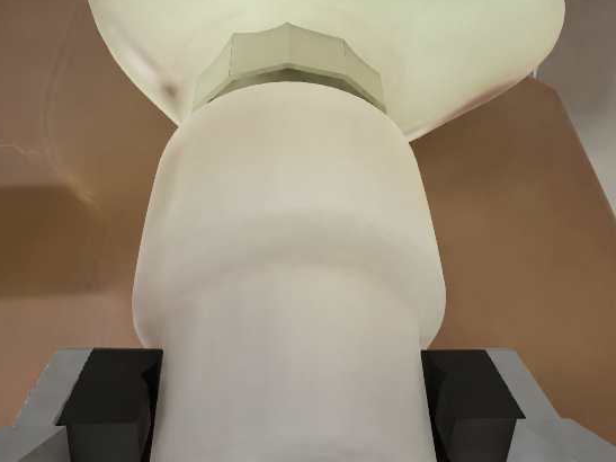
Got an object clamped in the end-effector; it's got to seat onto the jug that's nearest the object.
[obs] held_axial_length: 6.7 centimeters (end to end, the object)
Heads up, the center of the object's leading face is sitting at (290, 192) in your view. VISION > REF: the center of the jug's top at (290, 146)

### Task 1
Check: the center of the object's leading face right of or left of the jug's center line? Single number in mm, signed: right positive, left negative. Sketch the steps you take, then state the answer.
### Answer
Leading end at (290, 192), jug at (290, 146)
Gap along the axis ≈ 17.6 mm
Pushed straight on, it lands at (290, 136)
Its miss has a component of 0.8 px left
Scale that way ≈ 4.03 px/mm
Offset = 0.8 / 4.03 = 0.2 mm
Answer: -0.2
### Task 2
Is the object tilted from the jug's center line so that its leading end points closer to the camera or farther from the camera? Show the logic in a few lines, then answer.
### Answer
If it were straight, the object would be seen about 51° from end-on
It's seen about 40° from end-on
Its rear end leans 51 - 40 = 11° closer to the camera, so its leading end points farther from the camera
Answer: Farther
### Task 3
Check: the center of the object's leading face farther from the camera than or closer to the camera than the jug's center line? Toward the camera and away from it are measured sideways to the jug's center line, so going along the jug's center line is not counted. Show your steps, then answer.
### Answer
Leading end at (290, 192), jug at (290, 146)
Gap along the axis ≈ 17.6 mm
Pushed straight on, it lands at (290, 136)
Its miss has a component of 9.4 px closer to the camera
Scale that way ≈ 2.81 px/mm
Offset = 9.4 / 2.81 = 3.3 mm
Answer: Closer
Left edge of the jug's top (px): (186, 145)
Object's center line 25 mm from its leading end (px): (291, 277)
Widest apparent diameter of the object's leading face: 259 px
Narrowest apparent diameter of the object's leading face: 198 px
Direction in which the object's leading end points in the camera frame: [-0.06, -0.64, 0.76]
